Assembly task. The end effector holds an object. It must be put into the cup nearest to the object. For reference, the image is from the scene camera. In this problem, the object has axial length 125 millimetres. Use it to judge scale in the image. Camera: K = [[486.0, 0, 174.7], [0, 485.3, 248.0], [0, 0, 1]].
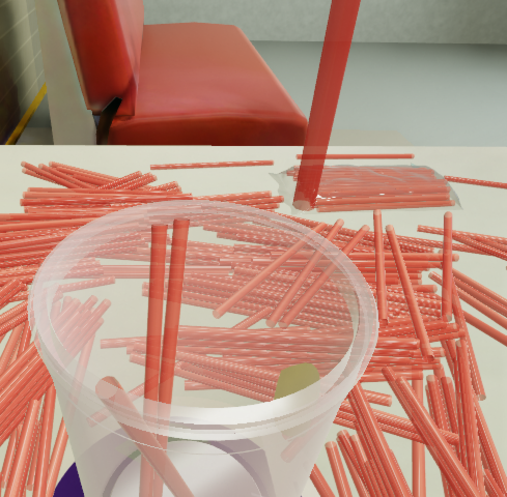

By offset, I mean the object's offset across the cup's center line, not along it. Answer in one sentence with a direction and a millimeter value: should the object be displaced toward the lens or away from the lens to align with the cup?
It should be displaced 5.6 mm toward the lens.
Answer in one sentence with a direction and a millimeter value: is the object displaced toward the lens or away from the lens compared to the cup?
It is displaced 5.6 mm away from the lens.
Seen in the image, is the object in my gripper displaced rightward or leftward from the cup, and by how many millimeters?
Rightward, 23.7 mm
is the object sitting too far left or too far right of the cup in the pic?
too far right
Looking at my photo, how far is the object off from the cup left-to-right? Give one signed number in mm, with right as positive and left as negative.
+23.7 mm
